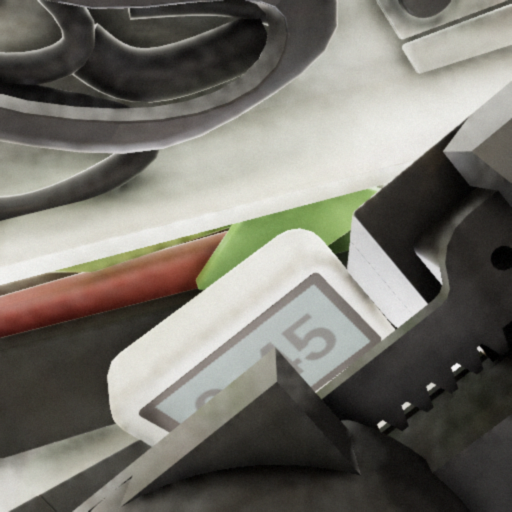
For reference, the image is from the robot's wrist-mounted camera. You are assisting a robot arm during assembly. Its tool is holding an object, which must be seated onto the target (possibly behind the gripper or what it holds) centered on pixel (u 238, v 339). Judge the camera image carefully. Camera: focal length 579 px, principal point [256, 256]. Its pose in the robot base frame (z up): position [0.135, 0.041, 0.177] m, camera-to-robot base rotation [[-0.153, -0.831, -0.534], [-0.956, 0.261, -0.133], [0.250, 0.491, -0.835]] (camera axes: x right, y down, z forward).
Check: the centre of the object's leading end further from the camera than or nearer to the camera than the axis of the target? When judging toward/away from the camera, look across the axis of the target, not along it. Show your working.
Leading end at [251, 342], target at [238, 339]
Gap along the axis ≈ 19.8 mm
Pushed straight on, it lands at [236, 304]
Its miss has a component of 33.1 px nearer to the camera
Scale that way ≈ 2.35 px/mm
Offset = 33.1 / 2.35 = 14.1 mm
=> nearer
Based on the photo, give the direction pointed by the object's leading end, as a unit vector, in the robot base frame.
[-0.04, 0.02, -1.00]
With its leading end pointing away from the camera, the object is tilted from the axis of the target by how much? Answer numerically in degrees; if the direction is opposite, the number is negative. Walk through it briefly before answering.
If it were straight, the object would be seen about 41° from end-on
It's seen about 39° from end-on
Its rear end leans 41 - 39 = 2° nearer to the camera, so its leading end points further from the camera
=> +2
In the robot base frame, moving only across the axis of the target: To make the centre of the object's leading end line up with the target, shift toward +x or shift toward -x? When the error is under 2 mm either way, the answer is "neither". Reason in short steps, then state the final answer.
Move to the right ≈ -3.7 mm, along [0.11, -0.99, 0.00]
Move further from the camera ≈ 14.1 mm, along [-0.99, -0.11, 0.00]
x: -3.7 × 0.11 + 14.1 × -0.99 = -14.4 mm
=> -x
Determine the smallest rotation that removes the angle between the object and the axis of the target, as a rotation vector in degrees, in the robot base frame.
[-1, -2, 0]
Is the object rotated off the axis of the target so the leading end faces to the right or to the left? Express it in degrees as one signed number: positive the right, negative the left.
-2
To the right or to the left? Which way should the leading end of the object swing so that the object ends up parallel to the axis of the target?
right
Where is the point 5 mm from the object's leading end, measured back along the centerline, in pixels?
[255, 352]
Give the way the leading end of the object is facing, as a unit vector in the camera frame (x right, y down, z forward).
[-0.27, -0.45, 0.85]
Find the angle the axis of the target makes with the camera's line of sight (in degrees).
40
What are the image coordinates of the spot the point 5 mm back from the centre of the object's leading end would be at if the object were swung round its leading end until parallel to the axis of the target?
[255, 352]
